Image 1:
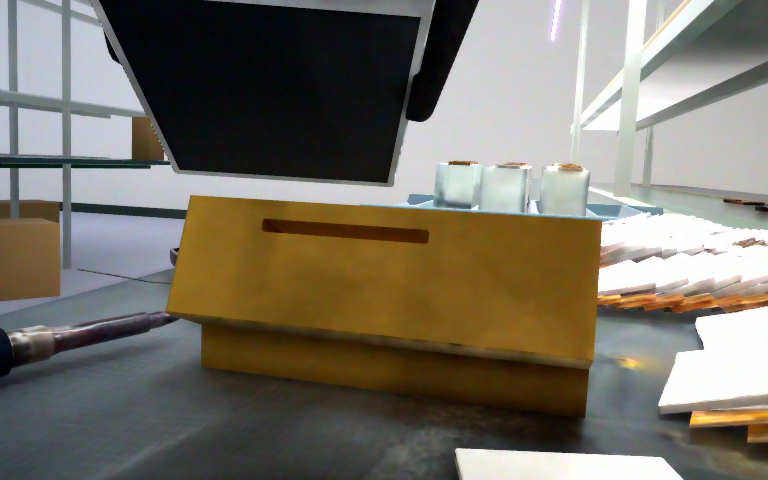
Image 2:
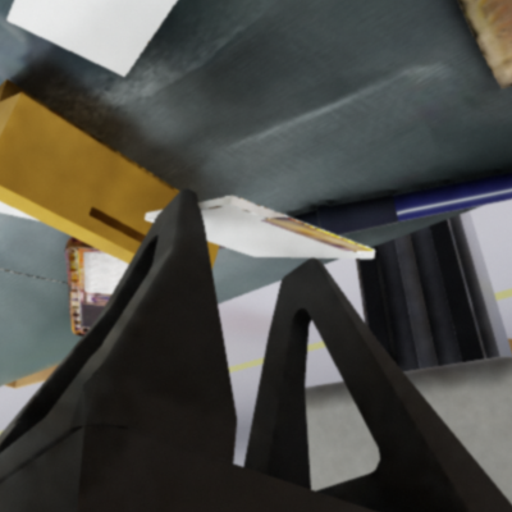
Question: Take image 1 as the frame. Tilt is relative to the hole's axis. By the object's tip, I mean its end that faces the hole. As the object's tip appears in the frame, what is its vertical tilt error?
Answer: Tip tilted down
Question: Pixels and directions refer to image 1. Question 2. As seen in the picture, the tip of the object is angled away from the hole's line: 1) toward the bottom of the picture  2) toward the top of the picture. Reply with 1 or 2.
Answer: 1
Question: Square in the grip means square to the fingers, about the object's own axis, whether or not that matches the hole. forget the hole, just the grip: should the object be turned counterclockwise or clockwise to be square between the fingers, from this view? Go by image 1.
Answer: clockwise
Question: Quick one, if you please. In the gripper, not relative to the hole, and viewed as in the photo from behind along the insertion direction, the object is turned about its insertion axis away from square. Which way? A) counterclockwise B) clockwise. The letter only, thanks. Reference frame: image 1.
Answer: A
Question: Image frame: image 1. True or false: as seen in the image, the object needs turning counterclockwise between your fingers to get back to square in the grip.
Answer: False
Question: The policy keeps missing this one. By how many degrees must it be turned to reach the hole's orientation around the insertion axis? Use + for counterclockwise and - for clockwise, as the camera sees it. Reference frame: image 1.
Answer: -6°
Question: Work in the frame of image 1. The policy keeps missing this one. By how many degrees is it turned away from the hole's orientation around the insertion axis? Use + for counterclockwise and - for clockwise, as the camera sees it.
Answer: 6°
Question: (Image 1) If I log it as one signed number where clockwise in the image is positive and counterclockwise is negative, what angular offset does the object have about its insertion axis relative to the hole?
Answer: -6°
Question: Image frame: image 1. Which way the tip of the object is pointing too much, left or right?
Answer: It points too much to the left.
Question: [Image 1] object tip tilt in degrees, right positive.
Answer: -17
